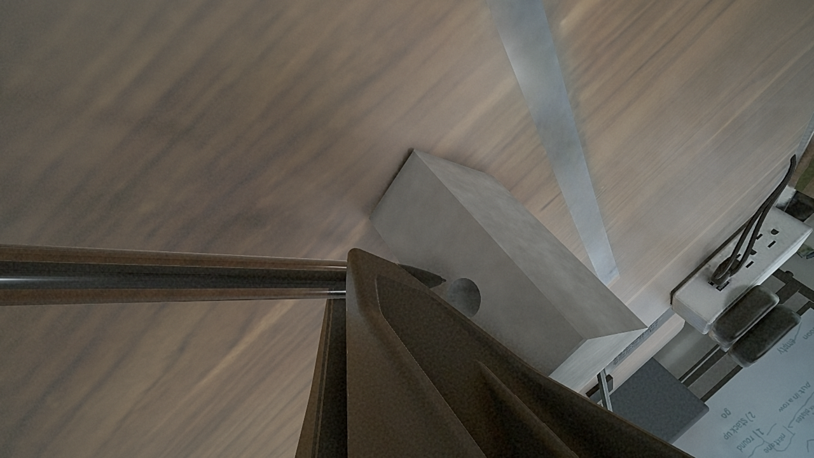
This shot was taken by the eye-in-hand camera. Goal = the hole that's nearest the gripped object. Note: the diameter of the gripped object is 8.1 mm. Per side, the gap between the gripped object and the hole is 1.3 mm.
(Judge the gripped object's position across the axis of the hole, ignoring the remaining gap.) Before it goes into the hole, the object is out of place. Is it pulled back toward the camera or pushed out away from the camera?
Pushed out
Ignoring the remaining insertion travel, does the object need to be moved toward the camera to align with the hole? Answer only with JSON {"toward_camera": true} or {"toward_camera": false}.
{"toward_camera": true}
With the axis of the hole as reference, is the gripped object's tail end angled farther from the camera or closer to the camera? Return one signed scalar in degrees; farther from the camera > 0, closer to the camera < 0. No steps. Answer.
1
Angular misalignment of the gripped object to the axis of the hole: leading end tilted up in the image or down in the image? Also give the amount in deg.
Up, 1 degree
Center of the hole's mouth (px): (463, 298)
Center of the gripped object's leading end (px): (445, 280)
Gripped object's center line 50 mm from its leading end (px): (280, 278)
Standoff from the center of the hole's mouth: 0.8 mm
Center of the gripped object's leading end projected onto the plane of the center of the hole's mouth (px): (447, 280)
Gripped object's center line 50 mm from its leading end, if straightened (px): (283, 275)
